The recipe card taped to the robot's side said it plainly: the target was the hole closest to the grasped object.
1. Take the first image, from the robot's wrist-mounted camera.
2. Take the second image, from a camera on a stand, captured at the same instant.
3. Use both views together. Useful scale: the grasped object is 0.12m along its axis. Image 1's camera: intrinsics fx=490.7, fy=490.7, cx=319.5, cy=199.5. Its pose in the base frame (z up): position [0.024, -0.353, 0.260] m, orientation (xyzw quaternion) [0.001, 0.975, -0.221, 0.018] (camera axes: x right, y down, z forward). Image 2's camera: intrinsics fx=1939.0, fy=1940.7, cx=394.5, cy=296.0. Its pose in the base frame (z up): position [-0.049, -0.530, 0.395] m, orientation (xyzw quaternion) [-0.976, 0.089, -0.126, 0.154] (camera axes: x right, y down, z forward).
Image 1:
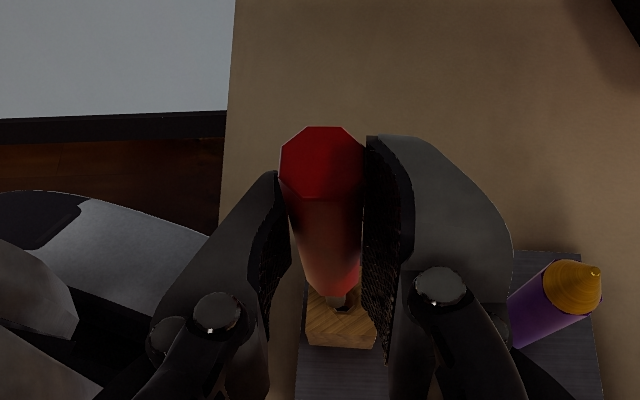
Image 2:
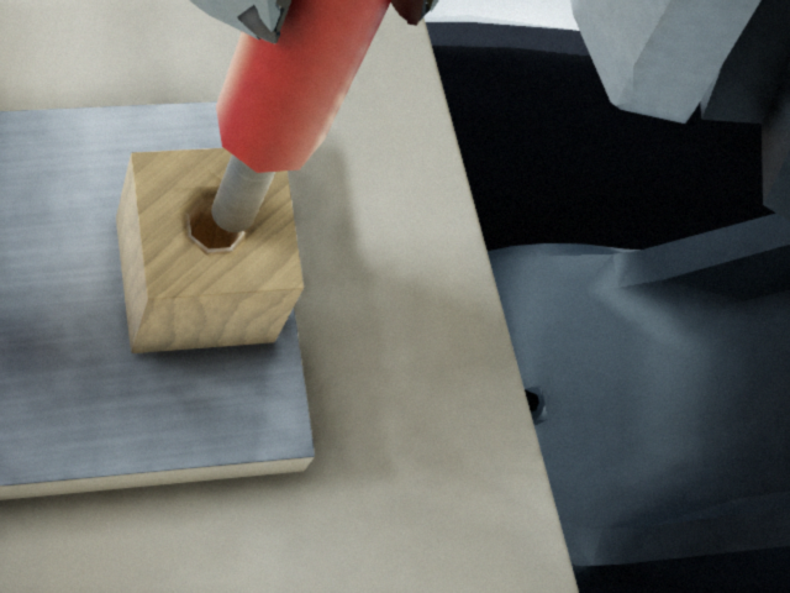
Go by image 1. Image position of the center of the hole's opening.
(342, 298)
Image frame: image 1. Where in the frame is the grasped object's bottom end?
(335, 298)
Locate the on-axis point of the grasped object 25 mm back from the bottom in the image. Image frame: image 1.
(334, 283)
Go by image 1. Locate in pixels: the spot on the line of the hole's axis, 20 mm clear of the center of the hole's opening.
(342, 285)
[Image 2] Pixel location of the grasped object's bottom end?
(233, 212)
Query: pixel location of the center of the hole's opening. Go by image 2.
(217, 220)
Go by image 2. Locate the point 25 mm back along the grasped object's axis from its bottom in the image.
(254, 160)
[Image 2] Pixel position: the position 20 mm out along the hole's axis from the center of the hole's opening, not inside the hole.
(232, 180)
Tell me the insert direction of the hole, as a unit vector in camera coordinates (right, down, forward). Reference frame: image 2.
[-0.22, 0.32, 0.92]
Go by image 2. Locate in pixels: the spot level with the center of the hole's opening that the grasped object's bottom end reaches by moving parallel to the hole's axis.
(232, 215)
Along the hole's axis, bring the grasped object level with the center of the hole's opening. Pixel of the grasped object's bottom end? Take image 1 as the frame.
(335, 299)
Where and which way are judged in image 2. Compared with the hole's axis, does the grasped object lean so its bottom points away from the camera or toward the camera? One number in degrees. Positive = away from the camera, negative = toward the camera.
-1.0
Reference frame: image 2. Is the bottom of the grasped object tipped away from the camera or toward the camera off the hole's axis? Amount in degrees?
1.0° toward
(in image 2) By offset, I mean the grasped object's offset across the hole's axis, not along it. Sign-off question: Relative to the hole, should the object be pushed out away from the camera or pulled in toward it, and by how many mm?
In toward the camera, 1.9 mm
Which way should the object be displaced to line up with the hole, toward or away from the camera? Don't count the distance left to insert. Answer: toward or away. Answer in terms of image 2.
toward
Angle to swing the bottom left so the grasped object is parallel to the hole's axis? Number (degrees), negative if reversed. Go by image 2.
-0.5
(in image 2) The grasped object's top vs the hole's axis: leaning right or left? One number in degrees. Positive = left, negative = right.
-0.5
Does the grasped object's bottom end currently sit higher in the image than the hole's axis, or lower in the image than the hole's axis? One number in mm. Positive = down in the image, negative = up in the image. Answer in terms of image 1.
0.4
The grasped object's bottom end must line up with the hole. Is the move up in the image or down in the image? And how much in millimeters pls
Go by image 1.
0.4 mm up
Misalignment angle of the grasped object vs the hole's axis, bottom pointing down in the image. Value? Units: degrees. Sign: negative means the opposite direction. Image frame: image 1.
-0.7
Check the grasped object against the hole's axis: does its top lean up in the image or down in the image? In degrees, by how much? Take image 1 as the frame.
0.7° down
